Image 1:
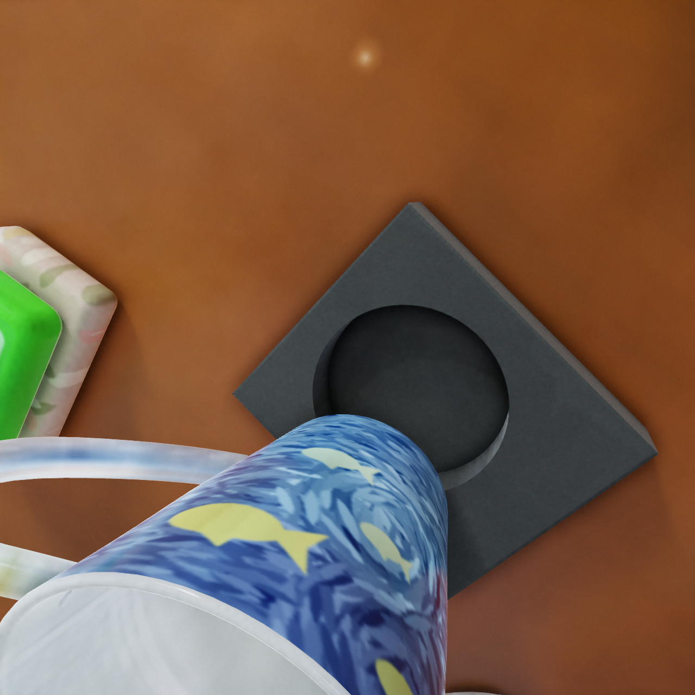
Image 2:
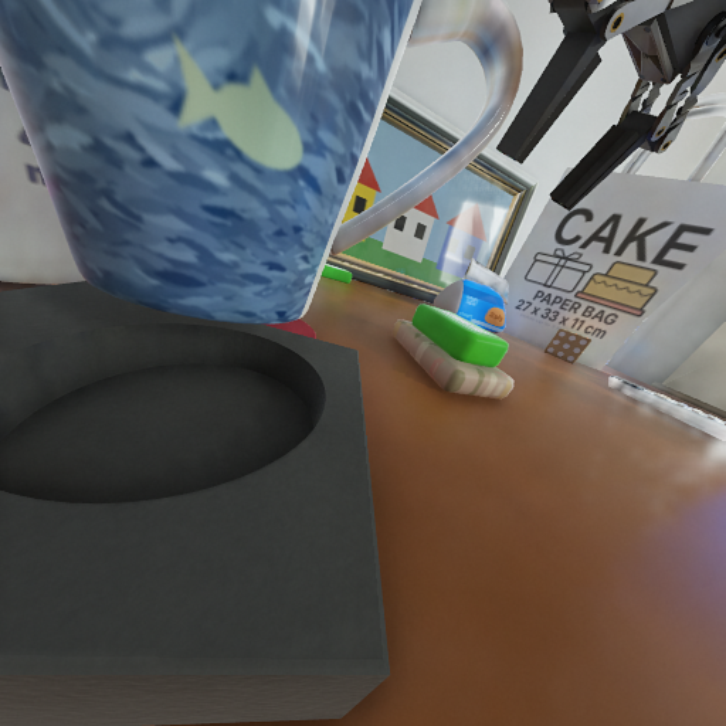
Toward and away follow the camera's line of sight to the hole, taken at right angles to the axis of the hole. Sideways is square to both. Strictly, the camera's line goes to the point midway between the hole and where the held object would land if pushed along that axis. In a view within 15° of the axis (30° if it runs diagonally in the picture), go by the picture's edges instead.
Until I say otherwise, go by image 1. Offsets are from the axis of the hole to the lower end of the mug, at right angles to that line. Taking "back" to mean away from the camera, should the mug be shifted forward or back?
forward

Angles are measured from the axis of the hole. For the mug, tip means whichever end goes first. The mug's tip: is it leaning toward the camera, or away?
toward

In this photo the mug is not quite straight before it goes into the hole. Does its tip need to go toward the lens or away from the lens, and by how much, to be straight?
Away from the lens, 4°
